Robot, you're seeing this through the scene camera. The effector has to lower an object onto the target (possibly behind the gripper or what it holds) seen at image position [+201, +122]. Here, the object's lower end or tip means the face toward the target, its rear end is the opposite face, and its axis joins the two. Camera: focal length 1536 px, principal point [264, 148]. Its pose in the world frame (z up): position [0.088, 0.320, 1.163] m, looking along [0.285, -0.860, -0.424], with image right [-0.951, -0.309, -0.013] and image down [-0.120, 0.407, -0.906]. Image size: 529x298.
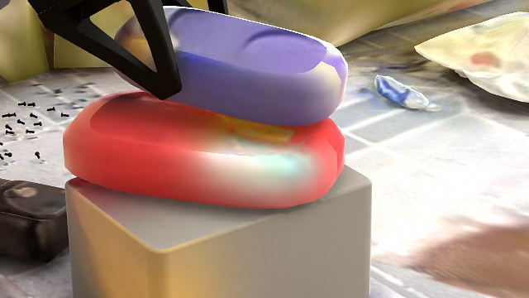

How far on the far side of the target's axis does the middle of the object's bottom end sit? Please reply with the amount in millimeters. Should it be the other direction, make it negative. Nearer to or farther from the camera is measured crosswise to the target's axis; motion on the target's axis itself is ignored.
24.0
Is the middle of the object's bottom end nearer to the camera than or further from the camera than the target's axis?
further
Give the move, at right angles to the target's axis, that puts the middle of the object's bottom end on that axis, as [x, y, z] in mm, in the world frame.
[4.9, 27.4, 0.0]
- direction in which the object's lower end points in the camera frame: [-0.10, 0.88, 0.47]
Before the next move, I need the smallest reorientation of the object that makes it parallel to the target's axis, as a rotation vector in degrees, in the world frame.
[1, 7, 0]
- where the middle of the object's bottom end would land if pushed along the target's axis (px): [226, 104]
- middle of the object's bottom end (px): [225, 86]
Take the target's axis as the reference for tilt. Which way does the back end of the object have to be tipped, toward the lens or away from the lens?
Away from the lens
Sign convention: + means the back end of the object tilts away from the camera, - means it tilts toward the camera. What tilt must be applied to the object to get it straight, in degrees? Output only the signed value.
+3
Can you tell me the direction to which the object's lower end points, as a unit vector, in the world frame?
[0.13, -0.01, -0.99]
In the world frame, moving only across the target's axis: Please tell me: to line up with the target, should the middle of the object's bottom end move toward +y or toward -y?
+y
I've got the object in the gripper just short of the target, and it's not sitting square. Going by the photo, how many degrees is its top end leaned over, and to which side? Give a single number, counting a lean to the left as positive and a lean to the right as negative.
-7°
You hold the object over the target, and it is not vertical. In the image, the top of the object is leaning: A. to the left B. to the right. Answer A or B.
B
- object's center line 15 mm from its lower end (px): [228, 61]
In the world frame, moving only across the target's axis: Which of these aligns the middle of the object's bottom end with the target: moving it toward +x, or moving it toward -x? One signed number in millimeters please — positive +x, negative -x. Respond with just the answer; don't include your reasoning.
4.9
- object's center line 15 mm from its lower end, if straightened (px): [225, 61]
